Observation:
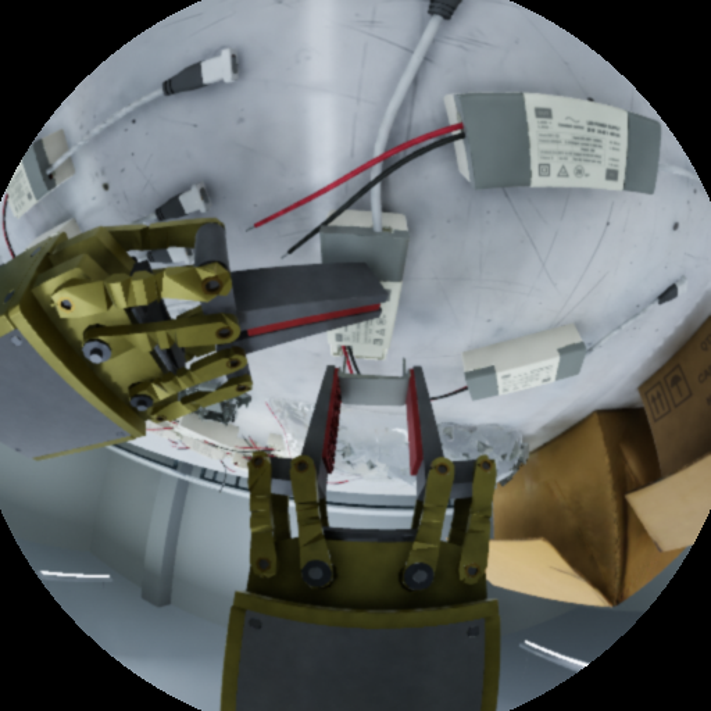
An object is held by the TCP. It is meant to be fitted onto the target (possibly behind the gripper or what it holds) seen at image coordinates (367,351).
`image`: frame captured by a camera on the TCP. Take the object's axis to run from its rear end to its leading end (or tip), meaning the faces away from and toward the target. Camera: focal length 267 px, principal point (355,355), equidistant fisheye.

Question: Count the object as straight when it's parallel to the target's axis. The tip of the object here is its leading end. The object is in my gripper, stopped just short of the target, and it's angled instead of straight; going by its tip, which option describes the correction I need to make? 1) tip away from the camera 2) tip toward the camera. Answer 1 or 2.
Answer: 2
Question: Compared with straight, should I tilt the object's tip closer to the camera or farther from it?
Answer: Closer to the camera.
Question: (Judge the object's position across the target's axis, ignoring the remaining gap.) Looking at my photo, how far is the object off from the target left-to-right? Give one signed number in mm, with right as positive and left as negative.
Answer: +4.8 mm
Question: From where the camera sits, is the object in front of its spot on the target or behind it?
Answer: in front
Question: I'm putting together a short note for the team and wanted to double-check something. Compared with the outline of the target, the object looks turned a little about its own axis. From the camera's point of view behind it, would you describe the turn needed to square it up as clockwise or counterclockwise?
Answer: Clockwise
